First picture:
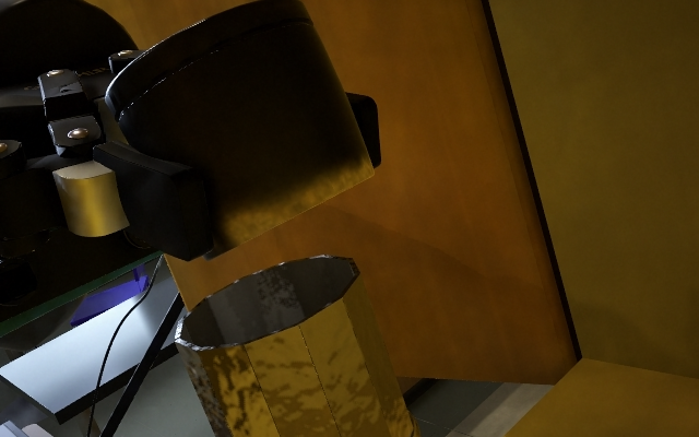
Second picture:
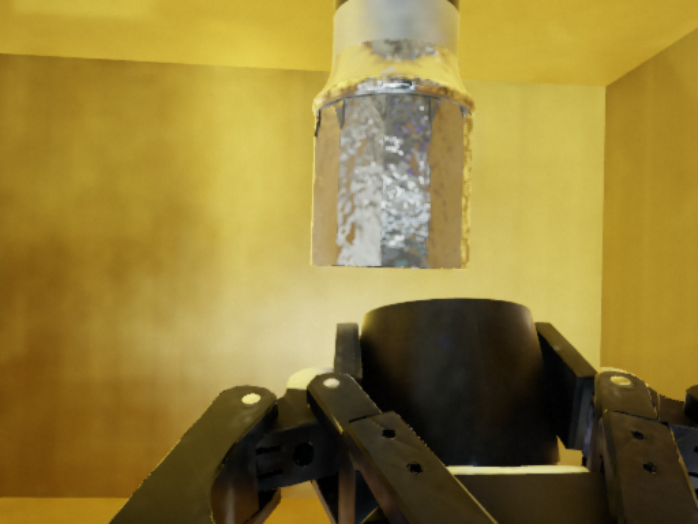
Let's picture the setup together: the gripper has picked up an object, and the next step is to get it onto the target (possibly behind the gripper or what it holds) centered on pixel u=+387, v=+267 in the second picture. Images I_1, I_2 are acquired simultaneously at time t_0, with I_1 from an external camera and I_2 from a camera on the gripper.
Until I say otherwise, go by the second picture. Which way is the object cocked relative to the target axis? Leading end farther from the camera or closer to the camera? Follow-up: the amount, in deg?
Farther, 15°

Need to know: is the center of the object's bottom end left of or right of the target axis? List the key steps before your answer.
Leading end at [444, 314], target at [387, 267]
Gap along the axis ≈ 14.1 mm
Pushed straight on, it lands at [445, 269]
Its miss has a component of 58.3 px right
Scale that way ≈ 3.2 px/mm
Offset = 58.3 / 3.2 = 18.2 mm
Answer: Right

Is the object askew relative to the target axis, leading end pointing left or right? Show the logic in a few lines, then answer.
Leading end at [444, 314]
30 mm back along its center line: [450, 414]
If it were straight, that would be at [441, 411]
The difference has a component of 7.0 px right
At about 3.36 px/mm, that's 7.0 / 3.36 = 2.1 mm
Its tail end leans asin(2.1 / 30) = 4° that way, so its leading end points left
Answer: Left
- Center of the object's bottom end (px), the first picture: [292, 218]
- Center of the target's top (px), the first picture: [267, 297]
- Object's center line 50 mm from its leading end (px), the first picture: [207, 51]
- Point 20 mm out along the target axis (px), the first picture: [239, 226]
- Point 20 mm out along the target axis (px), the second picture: [385, 330]
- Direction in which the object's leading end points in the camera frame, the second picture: [-0.01, -0.96, 0.28]
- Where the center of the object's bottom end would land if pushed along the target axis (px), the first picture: [309, 265]

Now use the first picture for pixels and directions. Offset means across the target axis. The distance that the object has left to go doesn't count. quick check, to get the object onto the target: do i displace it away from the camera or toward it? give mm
toward the camera, 12.5 mm

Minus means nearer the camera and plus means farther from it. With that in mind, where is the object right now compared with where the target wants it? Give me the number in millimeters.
+12.5 mm
